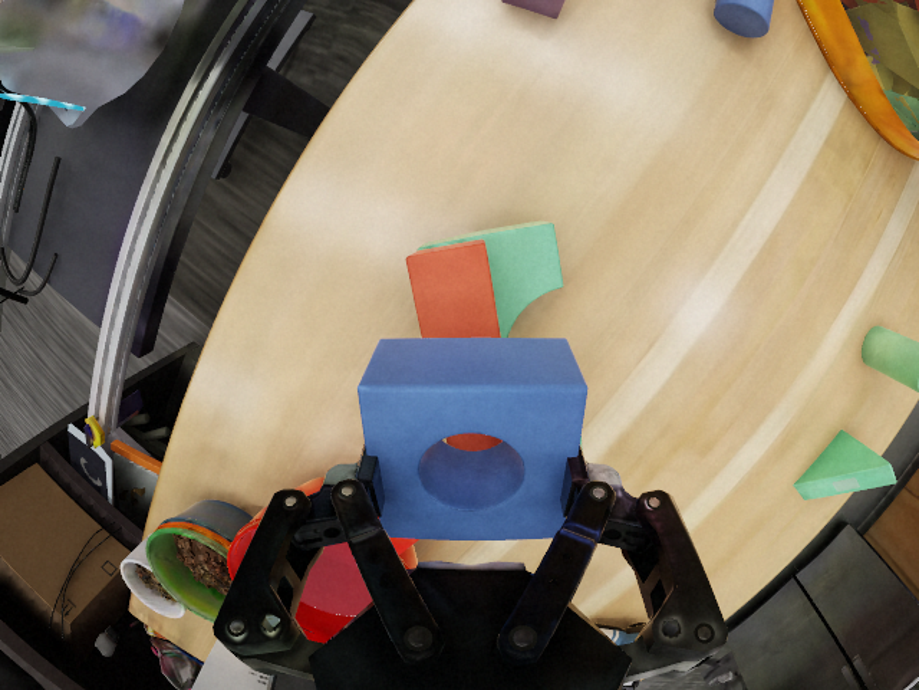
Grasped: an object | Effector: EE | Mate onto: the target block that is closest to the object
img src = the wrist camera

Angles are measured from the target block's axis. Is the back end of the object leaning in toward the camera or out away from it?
away

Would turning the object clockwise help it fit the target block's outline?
No.

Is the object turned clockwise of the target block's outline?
Yes.

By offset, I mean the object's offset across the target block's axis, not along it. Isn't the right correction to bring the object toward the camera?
No

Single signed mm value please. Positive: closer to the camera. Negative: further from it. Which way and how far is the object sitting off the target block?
5.4
